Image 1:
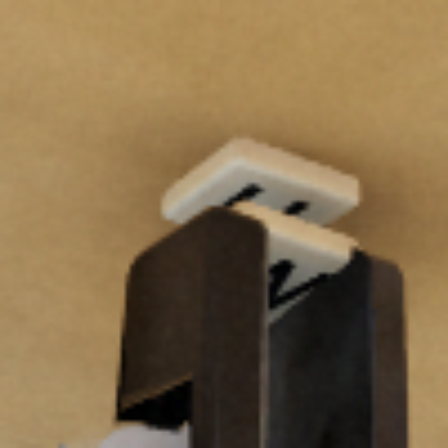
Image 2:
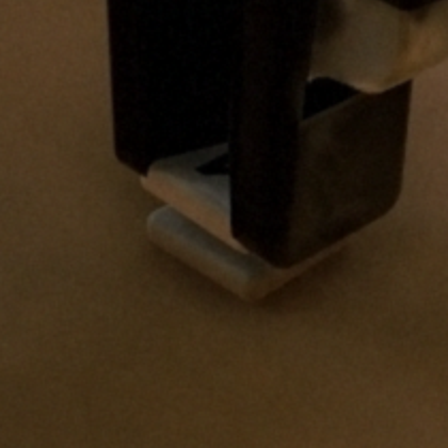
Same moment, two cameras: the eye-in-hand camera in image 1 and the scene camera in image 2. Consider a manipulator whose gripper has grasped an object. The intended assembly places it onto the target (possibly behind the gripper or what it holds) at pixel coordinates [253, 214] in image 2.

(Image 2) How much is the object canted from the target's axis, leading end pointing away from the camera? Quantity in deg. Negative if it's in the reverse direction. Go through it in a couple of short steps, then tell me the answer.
If it were straight, the object would be seen about 55° from end-on
It's seen about 62° from end-on
Its back end leans 62 - 55 = 7° further from the camera, so its leading end points nearer to the camera
Final answer: -7
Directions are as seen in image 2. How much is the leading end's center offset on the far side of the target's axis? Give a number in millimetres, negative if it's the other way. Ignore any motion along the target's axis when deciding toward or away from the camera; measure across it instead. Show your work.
Image 2: leading end at [247, 203], target at [253, 214]
Image 1: leading end at [258, 255], target at [259, 213]
Let g be the gap along the axis, d the offset away from image 2's camera, and s the offset to the right in image 2
s ≈ -0.7 mm
In image 2 it looks 1.3 mm out along the axis: 0.81 g + 0.59 d = 1.3
In image 1 it looks 5.4 mm out along the axis: 0.89 g - 0.46 d - 0.09 s = 5.4
Solving: g = 4.2 mm, d = -3.5 mm
Final answer: -3.5
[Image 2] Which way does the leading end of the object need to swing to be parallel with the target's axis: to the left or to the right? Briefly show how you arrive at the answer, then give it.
Leading end at [247, 203]
10 mm back along its center line: [262, 130]
If it were straight, that would be at [249, 134]
The difference has a component of 13.2 px to the right
At about 8.72 px/mm, that's 13.2 / 8.72 = 1.5 mm
Its back end leans asin(1.5 / 10) = 9° that way, so its leading end points to the left
Final answer: right
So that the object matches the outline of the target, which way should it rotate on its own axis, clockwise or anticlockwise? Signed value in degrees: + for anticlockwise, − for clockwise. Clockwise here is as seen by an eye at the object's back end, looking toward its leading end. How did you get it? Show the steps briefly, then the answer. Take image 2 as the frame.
Across its leading end, its midline runs from [196, 170] to [302, 239]
Matched to the target, that would run from [194, 170] to [304, 238]
So it's rolled about 2° clockwise
Final answer: 2
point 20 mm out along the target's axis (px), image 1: [254, 362]
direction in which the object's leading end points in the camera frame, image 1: [-0.09, -0.71, 0.70]
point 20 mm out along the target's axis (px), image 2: [256, 76]
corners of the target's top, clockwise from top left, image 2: [141, 213], [254, 156], [360, 215], [252, 281]
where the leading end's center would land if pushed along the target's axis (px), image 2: [247, 231]
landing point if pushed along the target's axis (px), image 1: [259, 226]
